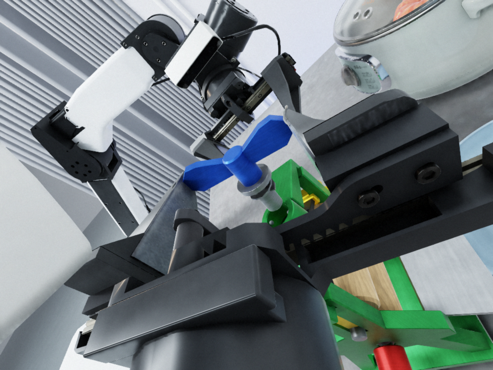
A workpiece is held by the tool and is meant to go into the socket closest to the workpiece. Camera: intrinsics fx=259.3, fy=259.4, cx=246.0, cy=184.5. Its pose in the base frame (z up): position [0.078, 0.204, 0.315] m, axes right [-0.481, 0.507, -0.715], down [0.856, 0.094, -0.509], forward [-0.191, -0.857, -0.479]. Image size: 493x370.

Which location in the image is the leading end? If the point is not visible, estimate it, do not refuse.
[276, 205]
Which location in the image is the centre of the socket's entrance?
[276, 215]
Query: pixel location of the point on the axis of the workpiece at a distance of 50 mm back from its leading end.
[234, 156]
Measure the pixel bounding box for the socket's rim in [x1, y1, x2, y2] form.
[266, 202, 287, 228]
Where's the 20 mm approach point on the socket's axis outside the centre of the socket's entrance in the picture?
[256, 201]
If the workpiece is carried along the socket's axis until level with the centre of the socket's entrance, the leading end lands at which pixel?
[281, 209]
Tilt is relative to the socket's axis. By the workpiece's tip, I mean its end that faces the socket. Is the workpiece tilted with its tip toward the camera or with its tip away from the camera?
It's tilted 5° with its tip away from the camera.
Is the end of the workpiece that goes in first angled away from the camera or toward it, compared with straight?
away
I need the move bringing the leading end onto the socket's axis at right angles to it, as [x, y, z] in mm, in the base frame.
[5.1, -1.4, 0.0]
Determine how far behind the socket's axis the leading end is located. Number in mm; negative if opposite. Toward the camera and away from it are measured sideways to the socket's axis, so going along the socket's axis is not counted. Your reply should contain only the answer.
-0.3
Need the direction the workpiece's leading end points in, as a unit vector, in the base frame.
[0.16, -0.13, -0.98]
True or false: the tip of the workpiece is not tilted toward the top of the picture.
True
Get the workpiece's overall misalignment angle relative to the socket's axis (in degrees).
12 degrees
